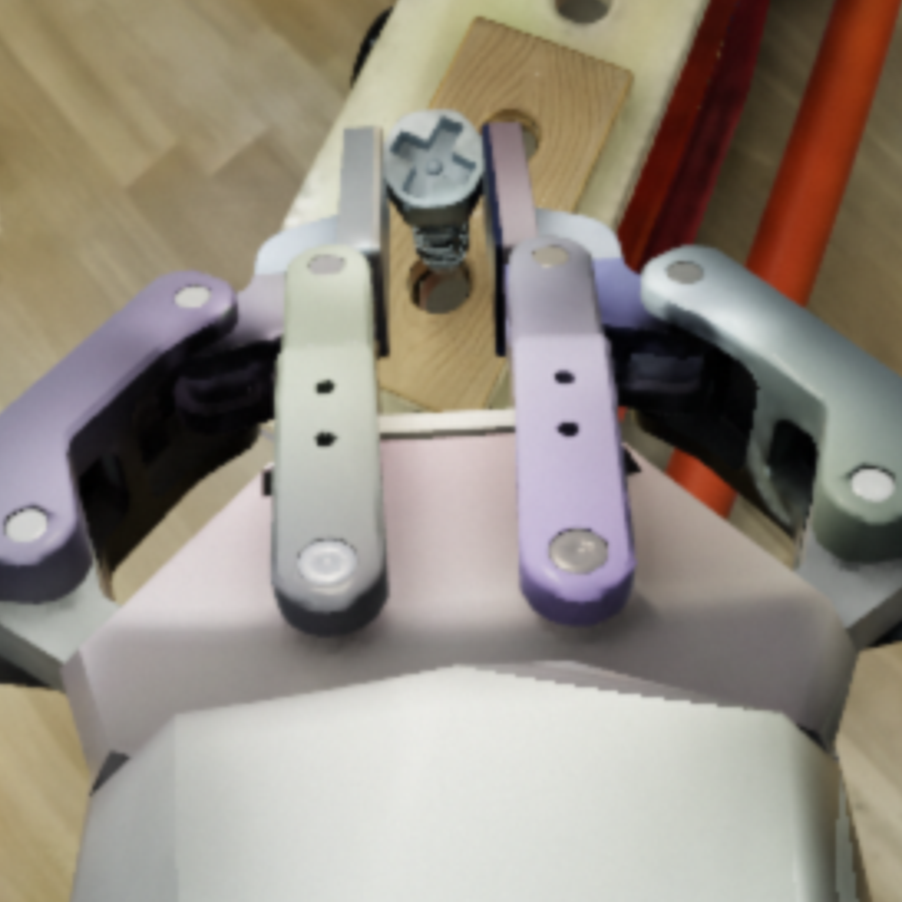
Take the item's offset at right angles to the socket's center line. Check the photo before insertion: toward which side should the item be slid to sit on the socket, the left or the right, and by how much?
The left, 3 mm
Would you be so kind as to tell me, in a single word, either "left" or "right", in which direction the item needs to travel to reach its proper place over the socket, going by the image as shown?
left
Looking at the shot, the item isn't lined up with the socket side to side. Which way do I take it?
Left
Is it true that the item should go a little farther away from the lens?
No
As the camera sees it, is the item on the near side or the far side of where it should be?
the far side
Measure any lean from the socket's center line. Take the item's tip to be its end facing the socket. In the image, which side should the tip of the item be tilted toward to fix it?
Right
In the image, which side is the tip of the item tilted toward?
Left
